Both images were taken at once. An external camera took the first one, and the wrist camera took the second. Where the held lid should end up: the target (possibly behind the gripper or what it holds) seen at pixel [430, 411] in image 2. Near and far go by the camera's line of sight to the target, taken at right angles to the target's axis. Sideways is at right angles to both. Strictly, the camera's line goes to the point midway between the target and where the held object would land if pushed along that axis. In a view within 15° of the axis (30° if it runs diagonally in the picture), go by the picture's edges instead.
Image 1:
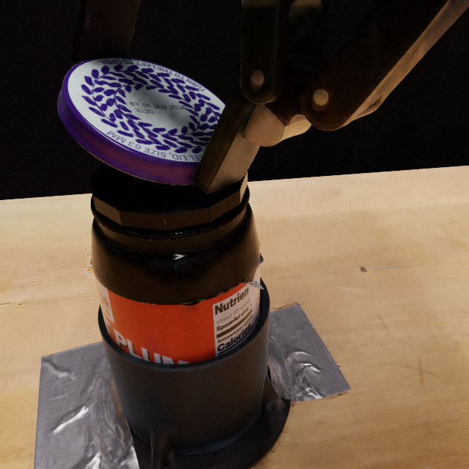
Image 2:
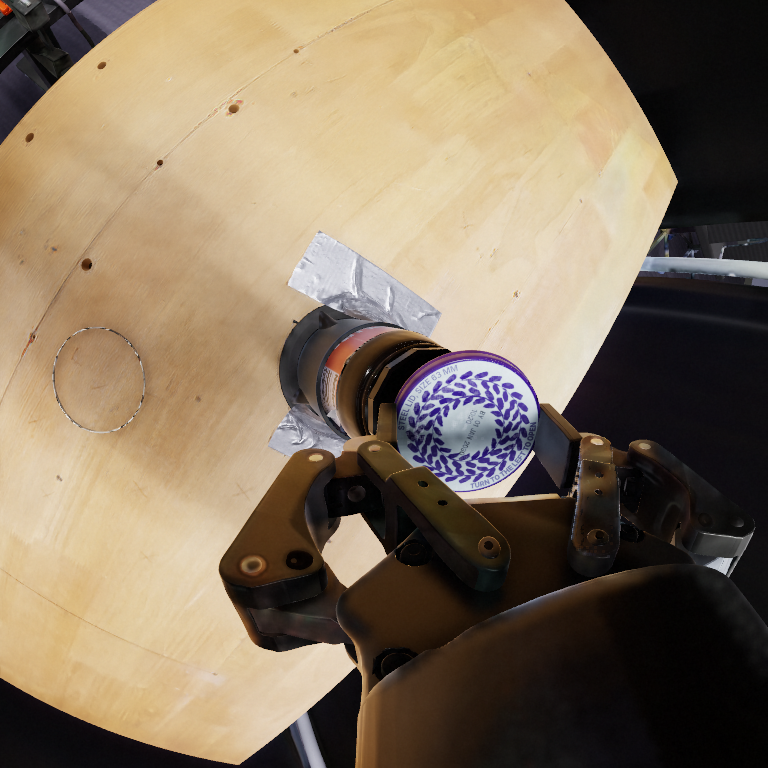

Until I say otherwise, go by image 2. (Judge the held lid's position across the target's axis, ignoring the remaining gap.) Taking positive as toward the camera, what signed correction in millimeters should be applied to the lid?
+8.9 mm
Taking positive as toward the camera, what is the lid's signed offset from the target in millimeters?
-8.9 mm
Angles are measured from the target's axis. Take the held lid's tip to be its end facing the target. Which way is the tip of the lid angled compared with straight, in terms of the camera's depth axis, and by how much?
Away from the camera, 17°
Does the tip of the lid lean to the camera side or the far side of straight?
It leans to the far side, by 17°.
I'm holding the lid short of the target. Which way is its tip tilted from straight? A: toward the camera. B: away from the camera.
B
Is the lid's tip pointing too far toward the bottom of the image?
No
